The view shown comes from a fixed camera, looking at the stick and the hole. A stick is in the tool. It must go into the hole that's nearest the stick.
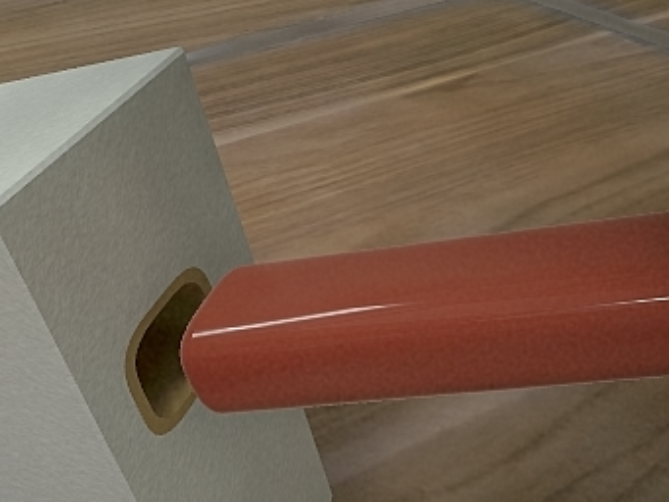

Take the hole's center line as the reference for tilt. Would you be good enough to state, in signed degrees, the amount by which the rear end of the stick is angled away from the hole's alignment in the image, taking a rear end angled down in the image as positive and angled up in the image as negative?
-4.6°

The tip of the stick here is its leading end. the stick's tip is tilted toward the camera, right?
no

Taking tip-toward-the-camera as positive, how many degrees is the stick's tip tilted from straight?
-2.2 degrees

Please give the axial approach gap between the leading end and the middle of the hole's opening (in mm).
10.9

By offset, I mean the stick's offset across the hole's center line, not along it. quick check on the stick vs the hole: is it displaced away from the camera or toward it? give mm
toward the camera, 9.4 mm

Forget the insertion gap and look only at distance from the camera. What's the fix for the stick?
Move it away from the camera.

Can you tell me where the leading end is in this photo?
(209, 340)

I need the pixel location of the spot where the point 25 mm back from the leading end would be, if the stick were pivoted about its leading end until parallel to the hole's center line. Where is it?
(398, 340)

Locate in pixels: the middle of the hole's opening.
(179, 348)

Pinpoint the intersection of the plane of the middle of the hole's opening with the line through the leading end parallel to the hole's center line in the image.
(140, 340)

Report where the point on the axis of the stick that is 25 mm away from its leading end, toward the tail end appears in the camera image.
(394, 322)
